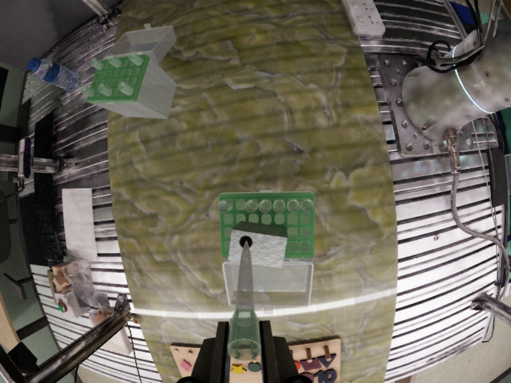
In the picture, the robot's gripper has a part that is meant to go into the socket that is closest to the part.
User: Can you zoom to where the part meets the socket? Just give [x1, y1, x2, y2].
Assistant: [200, 180, 300, 280]
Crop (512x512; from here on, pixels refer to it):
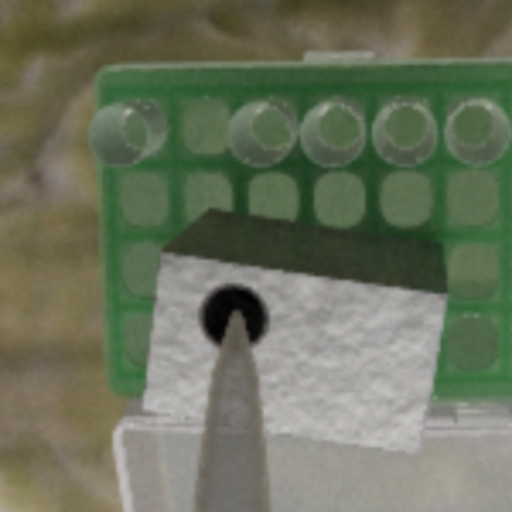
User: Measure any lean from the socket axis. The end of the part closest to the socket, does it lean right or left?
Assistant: It leans left.
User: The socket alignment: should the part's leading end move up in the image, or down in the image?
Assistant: down
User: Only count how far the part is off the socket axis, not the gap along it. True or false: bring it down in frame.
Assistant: True
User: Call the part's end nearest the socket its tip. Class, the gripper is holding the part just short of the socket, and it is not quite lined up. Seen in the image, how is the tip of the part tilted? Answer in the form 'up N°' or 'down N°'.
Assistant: up 5°
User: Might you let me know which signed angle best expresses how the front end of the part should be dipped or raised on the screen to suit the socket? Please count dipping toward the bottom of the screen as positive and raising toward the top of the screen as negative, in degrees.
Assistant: +5°
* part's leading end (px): [236, 313]
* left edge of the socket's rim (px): [202, 317]
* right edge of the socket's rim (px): [265, 319]
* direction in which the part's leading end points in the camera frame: [-0.03, -0.11, 0.99]
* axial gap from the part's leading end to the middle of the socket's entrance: 2.3 mm
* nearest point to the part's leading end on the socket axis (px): [232, 320]
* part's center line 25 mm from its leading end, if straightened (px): [215, 346]
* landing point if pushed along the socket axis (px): [238, 311]
